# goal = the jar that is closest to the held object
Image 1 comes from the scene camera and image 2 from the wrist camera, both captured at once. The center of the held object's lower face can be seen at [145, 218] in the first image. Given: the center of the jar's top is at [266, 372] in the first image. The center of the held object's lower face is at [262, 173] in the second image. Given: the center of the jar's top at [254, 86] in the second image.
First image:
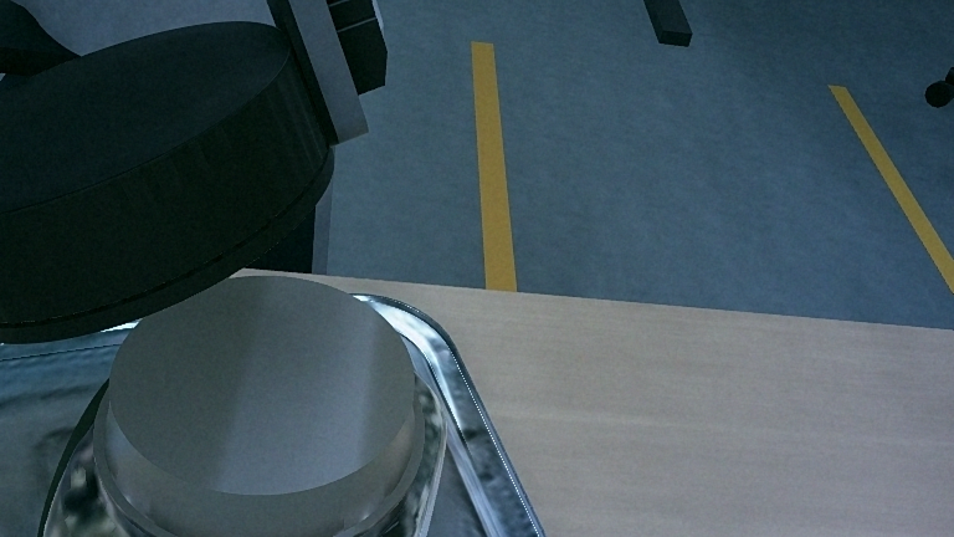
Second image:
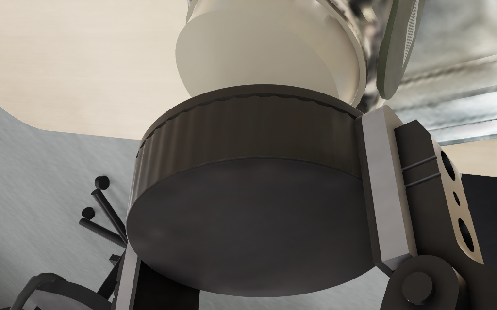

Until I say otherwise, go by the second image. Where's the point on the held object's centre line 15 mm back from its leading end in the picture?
[262, 224]
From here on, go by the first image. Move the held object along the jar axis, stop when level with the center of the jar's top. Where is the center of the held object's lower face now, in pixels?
[156, 370]
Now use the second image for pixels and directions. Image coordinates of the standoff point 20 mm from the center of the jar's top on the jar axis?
[225, 131]
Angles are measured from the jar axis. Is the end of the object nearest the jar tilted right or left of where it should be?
left
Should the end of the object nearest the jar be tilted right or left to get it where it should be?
right
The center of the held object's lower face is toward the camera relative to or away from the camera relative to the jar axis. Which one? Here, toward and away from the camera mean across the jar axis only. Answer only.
Toward
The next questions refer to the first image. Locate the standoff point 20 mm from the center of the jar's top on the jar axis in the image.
[268, 291]
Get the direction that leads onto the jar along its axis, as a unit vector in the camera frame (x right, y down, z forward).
[-0.15, 0.76, 0.63]
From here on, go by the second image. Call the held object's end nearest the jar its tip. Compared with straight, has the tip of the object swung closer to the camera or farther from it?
farther
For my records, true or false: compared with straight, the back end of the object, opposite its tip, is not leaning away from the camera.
True
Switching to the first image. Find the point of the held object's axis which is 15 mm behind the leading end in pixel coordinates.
[102, 134]
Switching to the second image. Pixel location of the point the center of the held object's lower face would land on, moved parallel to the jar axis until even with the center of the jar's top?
[310, 84]
